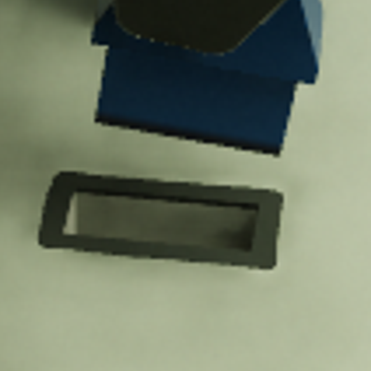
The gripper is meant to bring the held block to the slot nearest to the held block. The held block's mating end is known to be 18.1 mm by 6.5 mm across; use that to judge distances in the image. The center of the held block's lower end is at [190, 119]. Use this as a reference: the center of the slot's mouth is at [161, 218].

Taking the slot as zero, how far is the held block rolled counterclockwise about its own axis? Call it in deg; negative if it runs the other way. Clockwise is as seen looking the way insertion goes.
+2
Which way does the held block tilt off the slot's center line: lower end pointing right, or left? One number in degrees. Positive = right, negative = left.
-8
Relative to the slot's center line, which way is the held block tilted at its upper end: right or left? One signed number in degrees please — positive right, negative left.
+8
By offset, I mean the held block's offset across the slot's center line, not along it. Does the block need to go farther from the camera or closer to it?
Farther from the camera, by 2 mm.
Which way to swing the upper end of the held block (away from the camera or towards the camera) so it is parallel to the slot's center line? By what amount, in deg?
0°
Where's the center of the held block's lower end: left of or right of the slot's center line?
Right
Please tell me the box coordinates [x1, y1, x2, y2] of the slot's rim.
[60, 186, 259, 252]
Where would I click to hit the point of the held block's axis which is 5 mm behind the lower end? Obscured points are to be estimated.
[198, 79]
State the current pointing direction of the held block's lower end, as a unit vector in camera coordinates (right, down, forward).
[-0.20, 0.75, 0.63]
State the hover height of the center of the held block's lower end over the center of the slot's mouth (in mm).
15 mm
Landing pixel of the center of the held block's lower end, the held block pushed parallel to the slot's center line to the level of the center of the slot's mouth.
[188, 232]
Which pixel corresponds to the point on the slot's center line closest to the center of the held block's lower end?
[163, 106]
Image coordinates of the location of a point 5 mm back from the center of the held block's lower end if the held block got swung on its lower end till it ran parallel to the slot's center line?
[191, 78]
